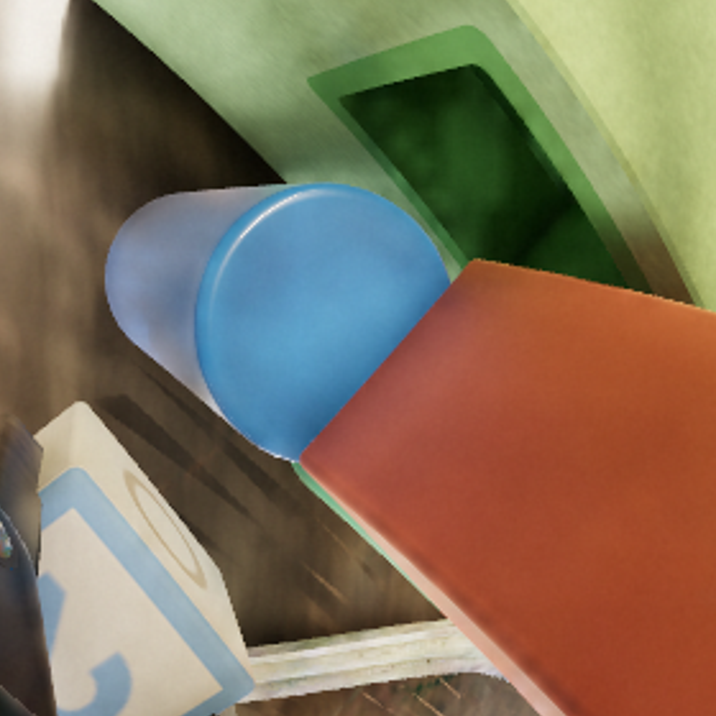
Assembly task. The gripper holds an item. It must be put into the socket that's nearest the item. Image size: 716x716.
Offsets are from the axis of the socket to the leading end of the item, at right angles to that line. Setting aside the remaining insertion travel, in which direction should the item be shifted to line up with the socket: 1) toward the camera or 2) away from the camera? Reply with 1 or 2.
1

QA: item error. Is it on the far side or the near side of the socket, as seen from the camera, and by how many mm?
Far side, 6 mm

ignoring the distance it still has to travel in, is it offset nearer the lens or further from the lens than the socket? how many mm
further from the lens, 6 mm

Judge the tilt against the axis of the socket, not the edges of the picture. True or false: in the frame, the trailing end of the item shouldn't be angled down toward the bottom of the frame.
False

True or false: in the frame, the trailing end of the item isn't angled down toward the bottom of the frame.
True

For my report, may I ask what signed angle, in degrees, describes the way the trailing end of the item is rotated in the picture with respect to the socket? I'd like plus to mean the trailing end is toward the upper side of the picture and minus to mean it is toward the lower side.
+9°
